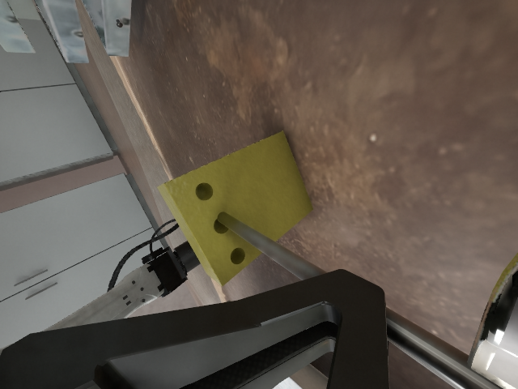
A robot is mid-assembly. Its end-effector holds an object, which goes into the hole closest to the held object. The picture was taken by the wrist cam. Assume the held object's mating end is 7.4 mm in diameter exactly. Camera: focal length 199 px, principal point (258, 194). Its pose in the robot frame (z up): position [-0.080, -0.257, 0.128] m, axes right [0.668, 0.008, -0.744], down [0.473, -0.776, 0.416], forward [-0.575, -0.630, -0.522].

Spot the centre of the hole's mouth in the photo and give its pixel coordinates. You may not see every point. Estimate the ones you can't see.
(221, 225)
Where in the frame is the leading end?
(221, 216)
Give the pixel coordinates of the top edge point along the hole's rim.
(223, 216)
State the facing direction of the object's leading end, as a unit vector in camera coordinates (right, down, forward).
[-0.59, -0.20, 0.78]
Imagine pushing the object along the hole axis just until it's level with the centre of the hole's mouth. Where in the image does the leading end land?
(220, 216)
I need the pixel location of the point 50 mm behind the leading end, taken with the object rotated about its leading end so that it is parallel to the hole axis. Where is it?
(265, 221)
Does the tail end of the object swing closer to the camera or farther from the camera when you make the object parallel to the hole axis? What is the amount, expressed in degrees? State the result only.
Closer, 6°
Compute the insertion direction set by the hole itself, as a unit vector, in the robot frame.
[-0.83, -0.56, 0.00]
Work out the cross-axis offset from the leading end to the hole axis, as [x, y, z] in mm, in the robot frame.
[3.1, -4.6, 1.8]
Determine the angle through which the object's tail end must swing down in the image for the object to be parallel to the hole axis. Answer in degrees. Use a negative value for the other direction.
-13
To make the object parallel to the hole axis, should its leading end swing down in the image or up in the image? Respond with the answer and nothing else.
Down
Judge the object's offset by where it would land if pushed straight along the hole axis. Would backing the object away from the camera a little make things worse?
No
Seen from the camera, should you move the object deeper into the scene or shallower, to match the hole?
Deeper
